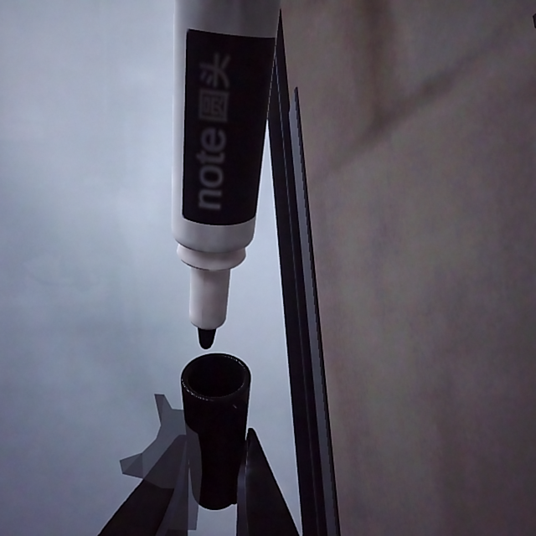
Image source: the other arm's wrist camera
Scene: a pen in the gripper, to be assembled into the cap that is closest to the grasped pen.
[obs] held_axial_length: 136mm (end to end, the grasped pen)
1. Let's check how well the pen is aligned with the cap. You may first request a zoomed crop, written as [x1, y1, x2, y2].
[60, 170, 310, 420]
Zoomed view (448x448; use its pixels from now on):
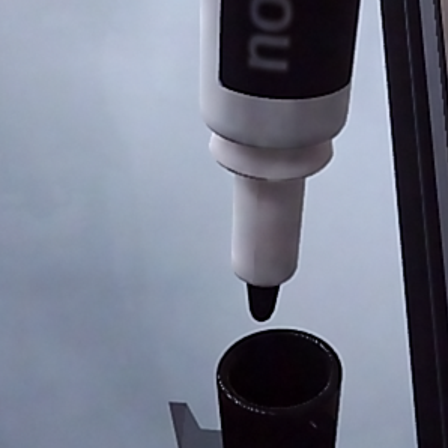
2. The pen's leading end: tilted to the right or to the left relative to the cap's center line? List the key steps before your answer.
Leading end at (261, 319)
30 mm back along its center line: (276, 84)
If it were straight, that would be at (259, 84)
The difference has a component of 16.1 px to the right
At about 10.15 px/mm, that's 16.1 / 10.15 = 1.6 mm
Its rear end leans asin(1.6 / 30) = 3° that way, so its leading end points to the left
=> Left
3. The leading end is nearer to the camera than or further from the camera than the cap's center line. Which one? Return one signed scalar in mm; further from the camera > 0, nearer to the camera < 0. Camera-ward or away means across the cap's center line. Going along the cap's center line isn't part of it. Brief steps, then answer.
Leading end at (261, 319), cap at (279, 368)
Gap along the axis ≈ 3.0 mm
Pushed straight in, it lands at (261, 339)
Its miss has a component of 29.0 px further from the camera
Scale that way ≈ 5.87 px/mm
Offset = 29.0 / 5.87 = 4.9 mm
=> 4.9
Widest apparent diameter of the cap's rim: 103 px
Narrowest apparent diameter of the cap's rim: 71 px
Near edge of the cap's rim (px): (280, 406)
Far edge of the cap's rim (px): (279, 333)
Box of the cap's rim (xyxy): [227, 334, 331, 406]
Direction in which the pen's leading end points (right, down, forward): [-0.11, 0.86, 0.50]
